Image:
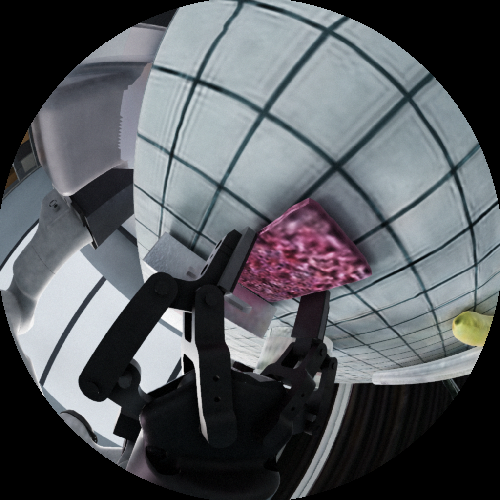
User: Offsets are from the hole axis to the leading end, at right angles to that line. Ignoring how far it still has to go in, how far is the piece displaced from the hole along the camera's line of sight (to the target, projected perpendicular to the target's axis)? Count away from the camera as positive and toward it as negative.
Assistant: +21.4 mm
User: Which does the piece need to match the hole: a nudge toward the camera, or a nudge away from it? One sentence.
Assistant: It needs a nudge toward the camera.
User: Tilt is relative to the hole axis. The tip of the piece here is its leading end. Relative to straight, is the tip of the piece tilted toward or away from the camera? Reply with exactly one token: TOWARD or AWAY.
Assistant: TOWARD
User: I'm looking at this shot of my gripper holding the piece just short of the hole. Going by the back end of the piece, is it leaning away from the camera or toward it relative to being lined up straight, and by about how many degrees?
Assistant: Away from the camera, 12°
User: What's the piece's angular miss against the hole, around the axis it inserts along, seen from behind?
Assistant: 4 degrees counterclockwise
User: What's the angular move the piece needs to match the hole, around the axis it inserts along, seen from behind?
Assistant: 4 degrees clockwise
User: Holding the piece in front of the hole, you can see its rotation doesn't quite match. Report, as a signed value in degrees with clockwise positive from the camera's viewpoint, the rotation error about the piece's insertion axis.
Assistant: -4 degrees
